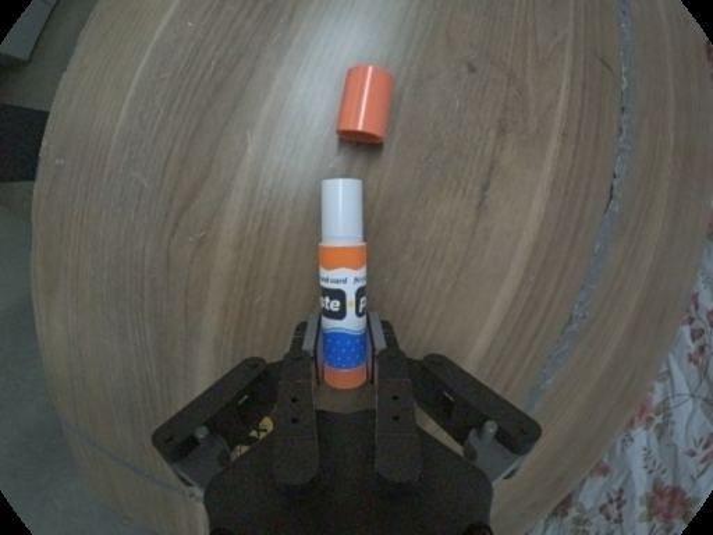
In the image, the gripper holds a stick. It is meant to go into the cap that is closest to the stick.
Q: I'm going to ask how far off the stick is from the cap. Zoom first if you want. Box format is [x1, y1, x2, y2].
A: [210, 100, 440, 330]
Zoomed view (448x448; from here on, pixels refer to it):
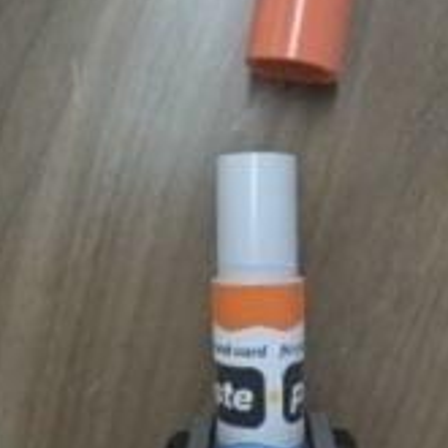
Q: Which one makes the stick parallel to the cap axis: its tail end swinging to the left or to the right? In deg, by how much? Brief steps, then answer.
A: Leading end at [256, 158]
50 mm back along its center line: [258, 348]
If it were straight, that would be at [228, 343]
The difference has a component of 31.0 px to the right
At about 3.73 px/mm, that's 31.0 / 3.73 = 8.3 mm
Its tail end leans asin(8.3 / 50) = 10° that way, so its leading end points to the left
=> left, 10 deg
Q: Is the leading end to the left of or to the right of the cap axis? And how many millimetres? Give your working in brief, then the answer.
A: Leading end at [256, 158], cap at [291, 70]
Gap along the axis ≈ 24.5 mm
Pushed straight in, it lands at [271, 67]
Its miss has a component of 20.3 px to the left
Scale that way ≈ 3.86 px/mm
Offset = 20.3 / 3.86 = 5.3 mm
=> left, 5.3 mm
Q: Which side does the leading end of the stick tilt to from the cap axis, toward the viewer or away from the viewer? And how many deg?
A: away, 4 deg
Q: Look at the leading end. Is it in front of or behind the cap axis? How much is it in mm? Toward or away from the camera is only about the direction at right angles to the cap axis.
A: Hard to tell from this view: probably between 4.0 mm in front and 10.0 mm behind. A closer look or another angle would help.
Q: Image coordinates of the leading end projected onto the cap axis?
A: [276, 161]
